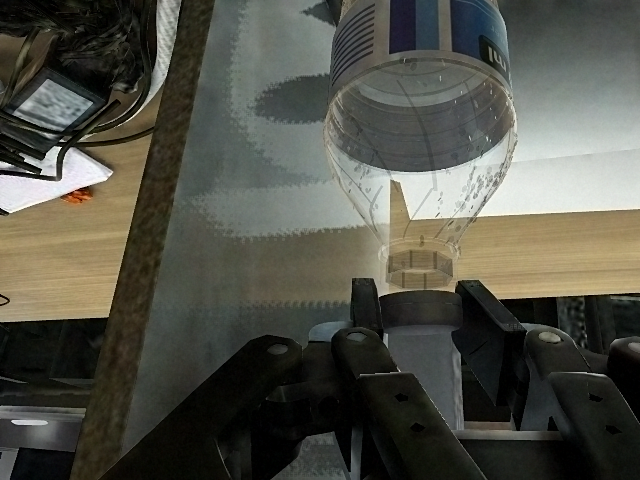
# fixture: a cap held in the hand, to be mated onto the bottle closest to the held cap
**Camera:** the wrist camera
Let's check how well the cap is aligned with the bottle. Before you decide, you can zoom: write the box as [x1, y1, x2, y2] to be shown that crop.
[340, 240, 470, 370]
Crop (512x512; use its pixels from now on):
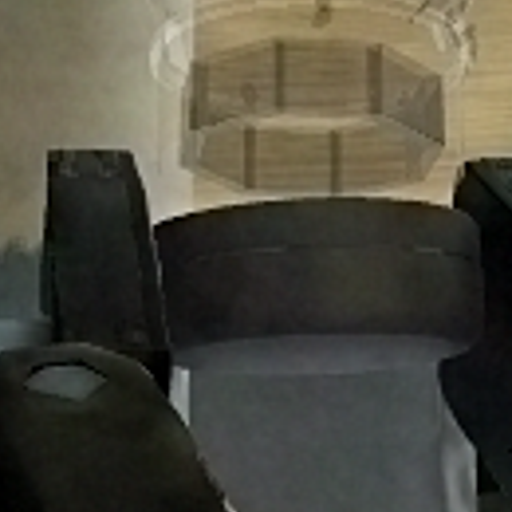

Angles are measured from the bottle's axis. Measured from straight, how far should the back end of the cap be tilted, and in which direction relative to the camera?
7°, toward the camera

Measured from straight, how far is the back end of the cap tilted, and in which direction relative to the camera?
7°, away from the camera

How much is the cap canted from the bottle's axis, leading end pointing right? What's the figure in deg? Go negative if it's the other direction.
-4
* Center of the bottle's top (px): [308, 157]
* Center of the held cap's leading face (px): [304, 232]
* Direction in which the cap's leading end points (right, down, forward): [-0.01, -0.95, 0.31]
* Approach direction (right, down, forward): [0.07, -0.91, 0.42]
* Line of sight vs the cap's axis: 79°
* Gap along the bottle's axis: 6 mm
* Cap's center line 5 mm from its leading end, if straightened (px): [304, 294]
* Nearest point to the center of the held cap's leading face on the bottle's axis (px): [309, 230]
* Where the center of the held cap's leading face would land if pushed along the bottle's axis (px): [303, 159]
